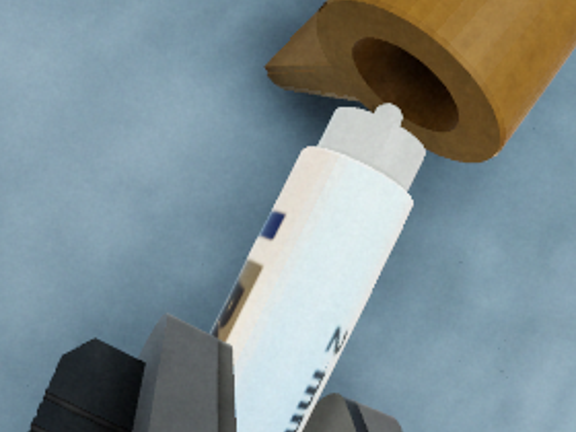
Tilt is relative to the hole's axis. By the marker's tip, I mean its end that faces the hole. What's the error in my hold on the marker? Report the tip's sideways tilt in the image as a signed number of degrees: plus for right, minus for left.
-13°
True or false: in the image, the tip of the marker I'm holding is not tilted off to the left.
False
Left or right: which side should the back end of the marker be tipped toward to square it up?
Left
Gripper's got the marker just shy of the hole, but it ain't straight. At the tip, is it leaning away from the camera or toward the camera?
Toward
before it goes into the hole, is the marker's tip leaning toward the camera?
yes
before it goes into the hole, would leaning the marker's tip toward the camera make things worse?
yes
